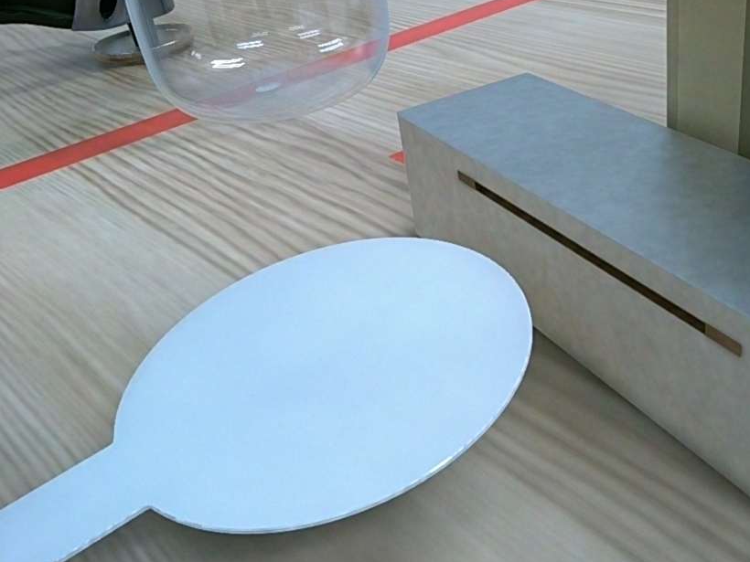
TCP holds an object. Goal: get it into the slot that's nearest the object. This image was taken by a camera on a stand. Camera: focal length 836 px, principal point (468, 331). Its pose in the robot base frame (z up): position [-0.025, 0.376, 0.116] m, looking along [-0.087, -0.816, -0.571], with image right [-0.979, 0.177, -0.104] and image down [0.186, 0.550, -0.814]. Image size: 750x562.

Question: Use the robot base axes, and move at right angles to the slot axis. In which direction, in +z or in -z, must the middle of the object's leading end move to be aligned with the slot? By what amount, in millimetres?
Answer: -z, 3.1 mm

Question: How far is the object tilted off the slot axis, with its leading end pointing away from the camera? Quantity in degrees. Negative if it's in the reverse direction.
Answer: 1

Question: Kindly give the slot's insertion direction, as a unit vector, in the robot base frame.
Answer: [-0.94, -0.35, 0.00]

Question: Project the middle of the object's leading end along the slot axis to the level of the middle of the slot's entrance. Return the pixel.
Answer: (565, 227)

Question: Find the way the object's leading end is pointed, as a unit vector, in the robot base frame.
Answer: [-0.89, -0.43, 0.12]

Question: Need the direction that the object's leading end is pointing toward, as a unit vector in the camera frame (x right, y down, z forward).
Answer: [0.79, -0.50, 0.36]

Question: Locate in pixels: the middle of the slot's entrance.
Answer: (571, 244)

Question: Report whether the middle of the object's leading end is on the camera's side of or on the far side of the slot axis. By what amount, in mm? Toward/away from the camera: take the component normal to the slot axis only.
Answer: Camera's side, 0.5 mm

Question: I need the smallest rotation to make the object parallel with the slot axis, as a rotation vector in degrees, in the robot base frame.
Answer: [2, -6, -6]

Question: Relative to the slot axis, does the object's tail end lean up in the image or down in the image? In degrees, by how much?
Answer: Down, 9°

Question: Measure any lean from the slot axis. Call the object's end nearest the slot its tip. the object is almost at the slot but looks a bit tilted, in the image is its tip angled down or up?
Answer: its tip is angled up.

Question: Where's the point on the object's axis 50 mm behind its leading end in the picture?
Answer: (247, 403)

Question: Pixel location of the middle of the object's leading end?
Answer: (487, 258)

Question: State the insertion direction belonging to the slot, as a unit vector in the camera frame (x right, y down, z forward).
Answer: [0.86, -0.37, 0.36]

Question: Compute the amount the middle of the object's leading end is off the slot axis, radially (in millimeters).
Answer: 3.4 mm
